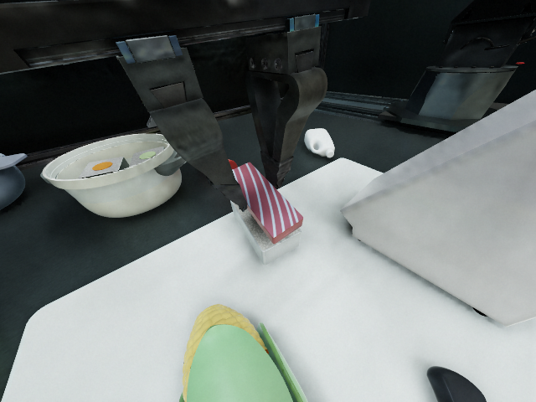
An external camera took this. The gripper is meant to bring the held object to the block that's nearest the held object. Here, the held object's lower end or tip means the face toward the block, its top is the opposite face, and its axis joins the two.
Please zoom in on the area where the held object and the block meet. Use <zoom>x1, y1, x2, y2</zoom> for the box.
<zoom>160, 120, 300, 260</zoom>
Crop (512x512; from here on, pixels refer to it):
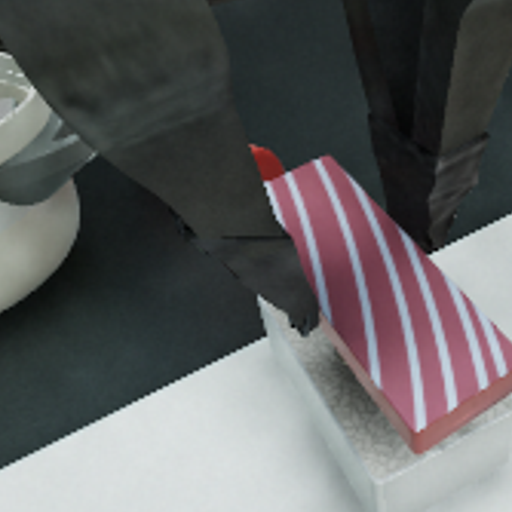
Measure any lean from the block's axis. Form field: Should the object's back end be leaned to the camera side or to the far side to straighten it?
The back end should be leaned 11° to the far side.
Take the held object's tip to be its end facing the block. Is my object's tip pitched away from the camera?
Yes.
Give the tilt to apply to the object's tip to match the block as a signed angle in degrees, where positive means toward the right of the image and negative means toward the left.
-3°
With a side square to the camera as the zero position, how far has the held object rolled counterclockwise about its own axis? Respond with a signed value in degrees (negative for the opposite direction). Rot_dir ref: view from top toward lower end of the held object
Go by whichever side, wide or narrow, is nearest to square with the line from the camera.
24
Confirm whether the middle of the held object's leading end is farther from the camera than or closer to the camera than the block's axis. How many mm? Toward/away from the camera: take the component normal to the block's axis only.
0 mm
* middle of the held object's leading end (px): (368, 297)
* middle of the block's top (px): (372, 340)
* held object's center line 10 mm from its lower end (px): (363, 269)
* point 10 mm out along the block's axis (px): (369, 310)
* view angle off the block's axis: 45°
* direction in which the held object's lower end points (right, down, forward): [0.07, 0.61, 0.79]
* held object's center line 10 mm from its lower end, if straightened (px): (364, 263)
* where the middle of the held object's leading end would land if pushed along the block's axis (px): (372, 340)
